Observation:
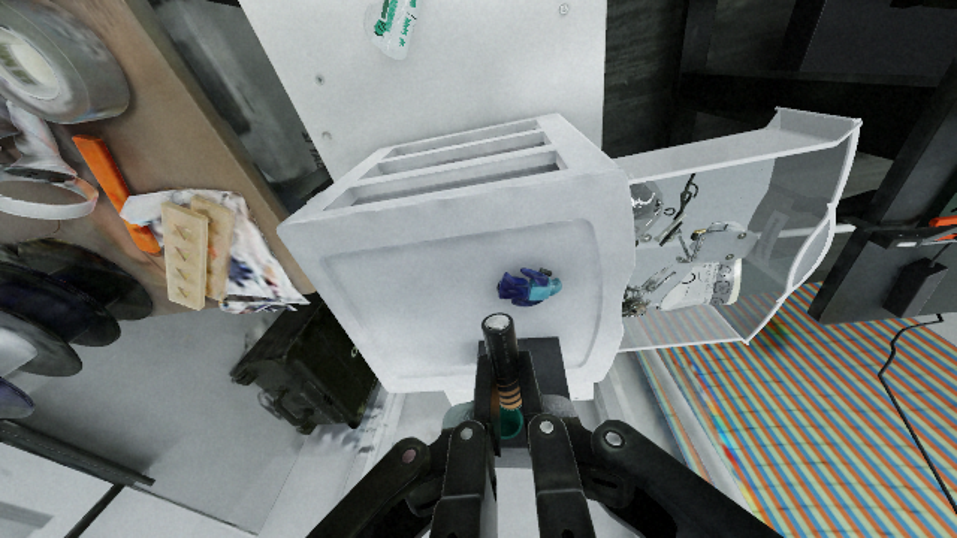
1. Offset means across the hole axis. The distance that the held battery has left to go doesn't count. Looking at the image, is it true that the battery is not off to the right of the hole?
No
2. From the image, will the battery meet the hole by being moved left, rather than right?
Yes
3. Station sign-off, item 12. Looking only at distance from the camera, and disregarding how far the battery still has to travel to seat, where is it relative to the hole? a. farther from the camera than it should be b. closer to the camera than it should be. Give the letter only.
b
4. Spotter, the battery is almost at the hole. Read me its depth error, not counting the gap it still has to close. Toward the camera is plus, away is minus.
+4 mm
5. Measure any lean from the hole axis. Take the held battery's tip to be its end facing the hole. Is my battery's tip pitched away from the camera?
No.
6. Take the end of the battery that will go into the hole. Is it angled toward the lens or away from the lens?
Toward the lens
